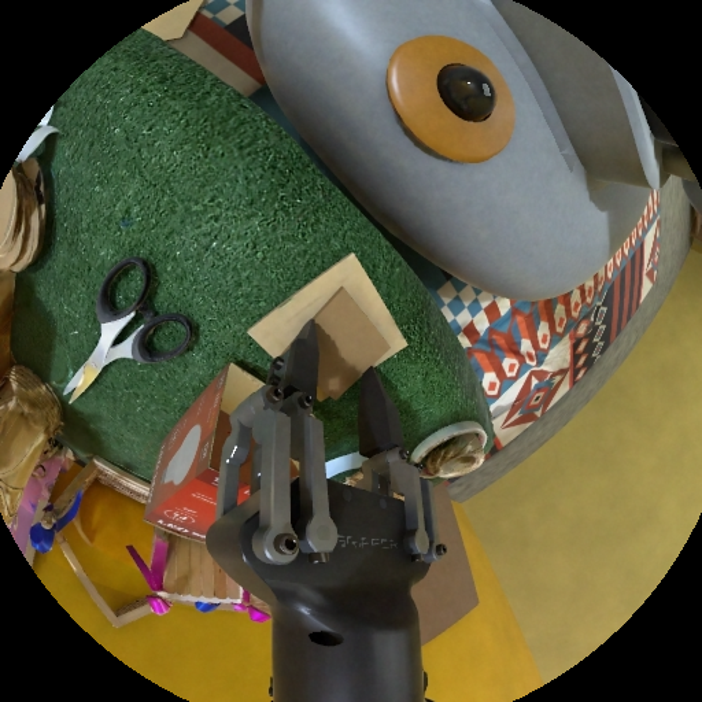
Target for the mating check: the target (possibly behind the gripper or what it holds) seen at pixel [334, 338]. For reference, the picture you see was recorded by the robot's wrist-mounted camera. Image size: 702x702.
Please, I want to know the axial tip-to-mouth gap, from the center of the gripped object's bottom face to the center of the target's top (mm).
2
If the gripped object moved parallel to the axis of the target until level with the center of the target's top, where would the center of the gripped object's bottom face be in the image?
(336, 346)
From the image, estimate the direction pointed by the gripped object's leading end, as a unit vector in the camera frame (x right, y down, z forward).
[-0.23, -0.51, 0.83]
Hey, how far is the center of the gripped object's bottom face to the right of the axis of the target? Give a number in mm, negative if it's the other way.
0
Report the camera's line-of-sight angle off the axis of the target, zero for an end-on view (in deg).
31.9
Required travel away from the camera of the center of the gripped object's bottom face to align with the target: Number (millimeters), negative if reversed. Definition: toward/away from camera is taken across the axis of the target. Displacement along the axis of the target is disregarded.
-6
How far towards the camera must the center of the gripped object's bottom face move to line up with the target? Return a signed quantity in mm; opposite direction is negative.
6
